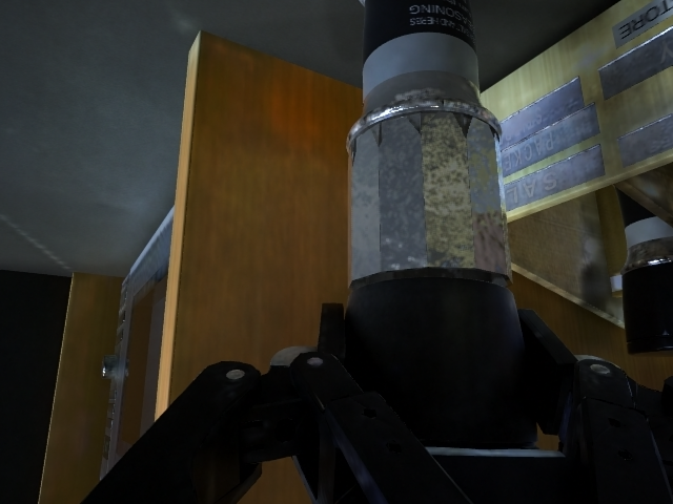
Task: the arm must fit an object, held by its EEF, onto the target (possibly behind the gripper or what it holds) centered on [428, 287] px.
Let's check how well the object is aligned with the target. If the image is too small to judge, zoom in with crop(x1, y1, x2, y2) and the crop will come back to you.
crop(290, 204, 590, 504)
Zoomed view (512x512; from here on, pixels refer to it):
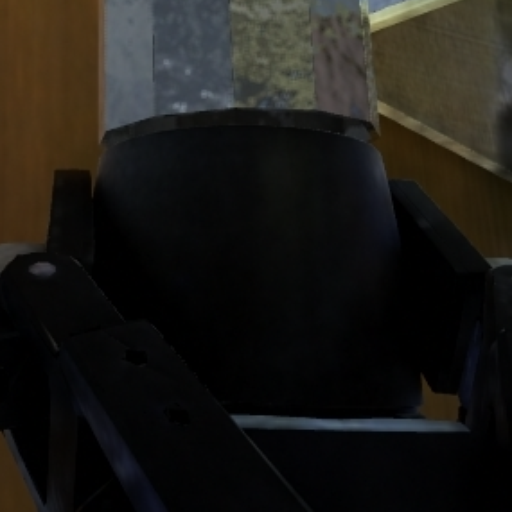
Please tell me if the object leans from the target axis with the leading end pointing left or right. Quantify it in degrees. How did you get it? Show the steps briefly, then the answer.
Leading end at [236, 158]
30 mm back along its center line: [241, 325]
If it were straight, that would be at [245, 325]
The difference has a component of 4.3 px left
At about 5.78 px/mm, that's 4.3 / 5.78 = 0.7 mm
Its back end leans asin(0.7 / 30) = 1° that way, so its leading end points right
Answer: 1° right
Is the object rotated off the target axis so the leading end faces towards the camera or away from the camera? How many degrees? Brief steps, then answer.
If it were straight, the object would be seen about 79° from end-on
It's seen about 77° from end-on
Its back end leans 79 - 77 = 2° towards the camera, so its leading end points away from the camera
Answer: 2° away
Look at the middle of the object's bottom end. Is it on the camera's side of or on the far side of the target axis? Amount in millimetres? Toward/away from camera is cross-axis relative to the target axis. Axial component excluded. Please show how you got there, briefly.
Leading end at [236, 158], target at [235, 143]
Gap along the axis ≈ 1.9 mm
Pushed straight on, it lands at [235, 148]
Its miss has a component of 5.0 px away from the camera
Scale that way ≈ 1.15 px/mm
Offset = 5.0 / 1.15 = 4.3 mm
Answer: 4.3 mm to the far side
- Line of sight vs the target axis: 78°
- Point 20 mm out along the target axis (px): [242, 254]
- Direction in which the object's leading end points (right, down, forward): [0.03, -0.95, 0.30]
